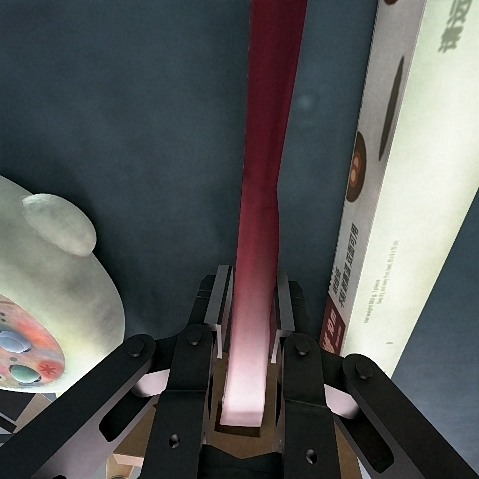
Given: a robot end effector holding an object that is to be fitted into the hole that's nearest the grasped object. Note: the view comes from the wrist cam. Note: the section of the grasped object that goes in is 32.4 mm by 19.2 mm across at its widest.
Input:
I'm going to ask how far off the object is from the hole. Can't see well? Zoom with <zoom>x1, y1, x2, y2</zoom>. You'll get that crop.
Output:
<zoom>150, 300, 310, 460</zoom>
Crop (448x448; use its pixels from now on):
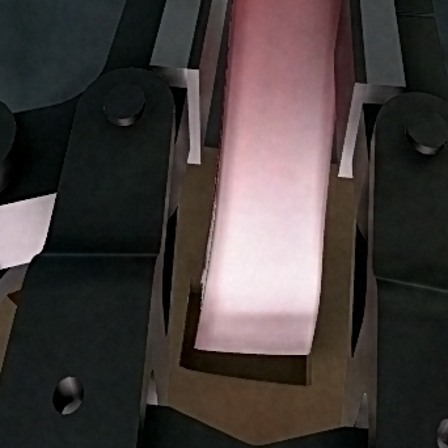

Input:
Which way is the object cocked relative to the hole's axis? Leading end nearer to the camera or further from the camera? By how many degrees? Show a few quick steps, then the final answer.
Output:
If it were straight, the object would be seen about 23° from end-on
It's seen about 22° from end-on
Its back end leans 23 - 22 = 1° nearer to the camera, so its leading end points further from the camera
=> Further, 1 deg

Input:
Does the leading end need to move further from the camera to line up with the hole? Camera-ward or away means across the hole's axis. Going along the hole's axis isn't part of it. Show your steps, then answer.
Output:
Leading end at [252, 315], hole at [248, 328]
Gap along the axis ≈ 4.4 mm
Pushed straight in, it lands at [251, 322]
Its miss has a component of 7.5 px further from the camera
Scale that way ≈ 3.84 px/mm
Offset = 7.5 / 3.84 = 2.0 mm
=> No

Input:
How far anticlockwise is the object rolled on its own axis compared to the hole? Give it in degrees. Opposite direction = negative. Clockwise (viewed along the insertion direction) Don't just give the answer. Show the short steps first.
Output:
Across its leading end, its midline runs from [197, 312] to [308, 318]
Matched to the hole, that would run from [197, 309] to [308, 321]
So it's rolled about 3° anticlockwise
=> 3

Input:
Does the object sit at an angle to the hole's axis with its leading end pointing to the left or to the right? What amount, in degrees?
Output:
Right, 3 deg

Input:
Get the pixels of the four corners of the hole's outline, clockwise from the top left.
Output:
[191, 275], [311, 292], [311, 388], [177, 369]

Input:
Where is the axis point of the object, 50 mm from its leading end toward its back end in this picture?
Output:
[260, 225]

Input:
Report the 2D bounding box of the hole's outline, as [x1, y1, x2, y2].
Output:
[177, 275, 311, 388]

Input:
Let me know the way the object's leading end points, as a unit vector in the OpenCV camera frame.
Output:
[-0.04, 0.84, 0.55]
